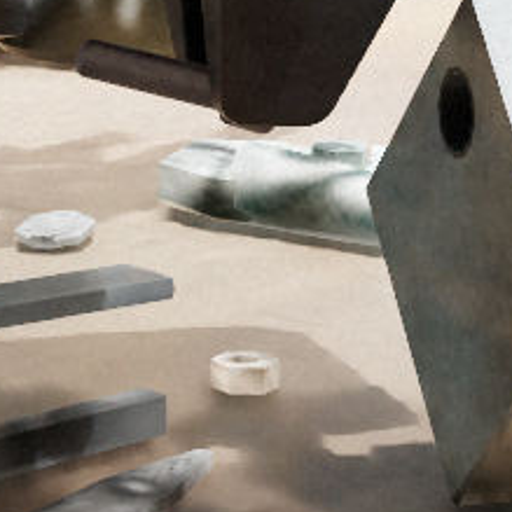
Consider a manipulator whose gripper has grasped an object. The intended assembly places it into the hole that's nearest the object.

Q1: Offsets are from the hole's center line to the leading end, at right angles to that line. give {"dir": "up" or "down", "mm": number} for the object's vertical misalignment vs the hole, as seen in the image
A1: {"dir": "up", "mm": 2}
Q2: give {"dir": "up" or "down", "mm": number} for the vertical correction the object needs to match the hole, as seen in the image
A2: {"dir": "down", "mm": 2}
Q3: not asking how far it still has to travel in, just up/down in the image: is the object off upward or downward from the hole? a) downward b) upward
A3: b
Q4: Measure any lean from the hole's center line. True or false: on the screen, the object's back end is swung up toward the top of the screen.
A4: True
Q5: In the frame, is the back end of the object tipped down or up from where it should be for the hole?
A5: up
